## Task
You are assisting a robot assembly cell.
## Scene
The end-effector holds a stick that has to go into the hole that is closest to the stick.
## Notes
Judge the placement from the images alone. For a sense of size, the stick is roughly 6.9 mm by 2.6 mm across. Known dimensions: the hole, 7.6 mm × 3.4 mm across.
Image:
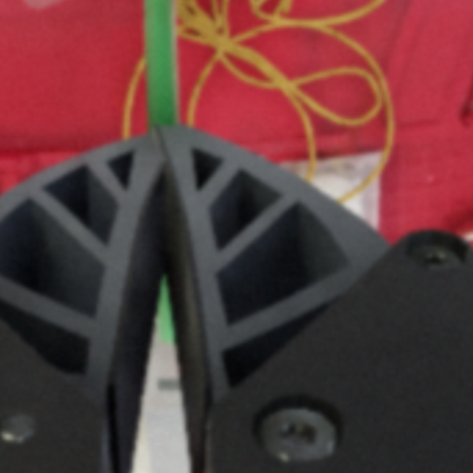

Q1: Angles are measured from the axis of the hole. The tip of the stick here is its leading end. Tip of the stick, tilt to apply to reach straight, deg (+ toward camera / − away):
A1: 5°

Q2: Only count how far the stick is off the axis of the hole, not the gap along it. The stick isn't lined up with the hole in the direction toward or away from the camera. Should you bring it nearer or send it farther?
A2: Nearer
